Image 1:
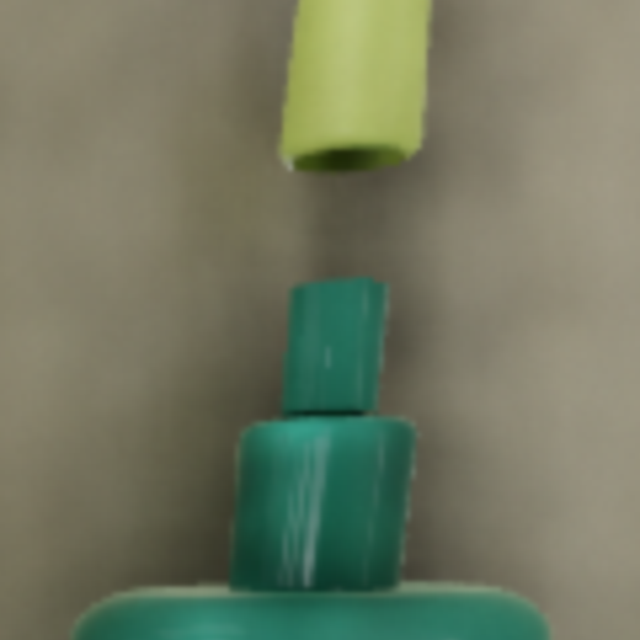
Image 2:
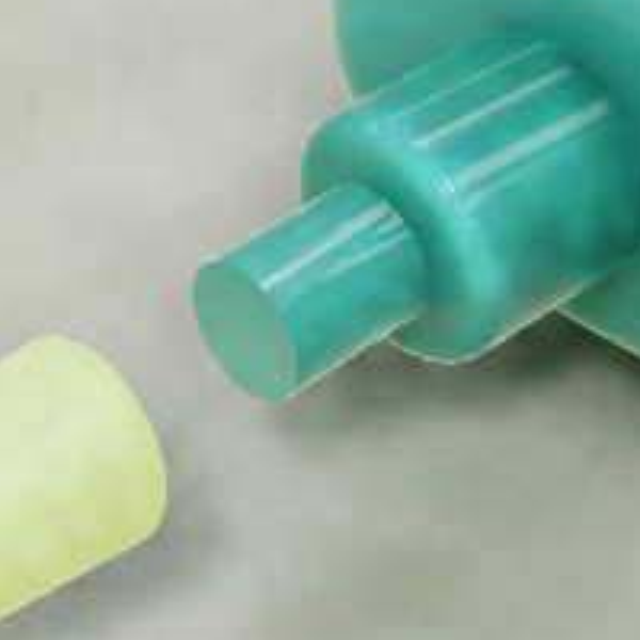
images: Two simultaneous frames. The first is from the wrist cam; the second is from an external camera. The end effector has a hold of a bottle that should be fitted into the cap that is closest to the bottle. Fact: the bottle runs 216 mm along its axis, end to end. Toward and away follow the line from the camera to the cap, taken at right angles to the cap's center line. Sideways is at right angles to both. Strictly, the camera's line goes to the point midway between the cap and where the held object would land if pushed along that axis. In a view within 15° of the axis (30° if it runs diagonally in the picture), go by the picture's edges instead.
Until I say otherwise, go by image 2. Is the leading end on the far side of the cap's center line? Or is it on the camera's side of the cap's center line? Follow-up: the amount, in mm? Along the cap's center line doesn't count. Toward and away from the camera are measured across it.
Camera's side, 1.5 mm

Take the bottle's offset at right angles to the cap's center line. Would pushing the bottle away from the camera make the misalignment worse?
No

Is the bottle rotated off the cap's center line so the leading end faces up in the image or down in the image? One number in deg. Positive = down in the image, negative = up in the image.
1

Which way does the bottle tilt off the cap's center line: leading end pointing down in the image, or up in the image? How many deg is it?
Down, 1°

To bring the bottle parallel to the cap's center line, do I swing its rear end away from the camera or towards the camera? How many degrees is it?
Away, 1°

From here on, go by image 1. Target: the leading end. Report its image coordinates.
(338, 287)

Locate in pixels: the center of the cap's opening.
(348, 160)

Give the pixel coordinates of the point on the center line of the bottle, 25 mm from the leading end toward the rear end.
(313, 586)

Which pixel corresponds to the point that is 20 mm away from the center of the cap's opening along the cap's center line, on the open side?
(325, 416)

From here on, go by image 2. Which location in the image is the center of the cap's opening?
(101, 431)

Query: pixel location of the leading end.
(243, 331)

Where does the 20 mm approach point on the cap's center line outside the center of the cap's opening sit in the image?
(370, 275)

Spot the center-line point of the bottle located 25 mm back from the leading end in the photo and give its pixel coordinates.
(549, 147)

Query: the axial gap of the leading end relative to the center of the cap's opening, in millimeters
9.8 mm

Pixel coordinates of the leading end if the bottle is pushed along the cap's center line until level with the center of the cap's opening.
(105, 411)

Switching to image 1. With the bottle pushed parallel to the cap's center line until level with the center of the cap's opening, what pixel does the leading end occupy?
(351, 155)

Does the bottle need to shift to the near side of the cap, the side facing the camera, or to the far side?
far

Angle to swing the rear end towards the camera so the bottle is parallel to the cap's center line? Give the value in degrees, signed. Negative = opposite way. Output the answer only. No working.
-1
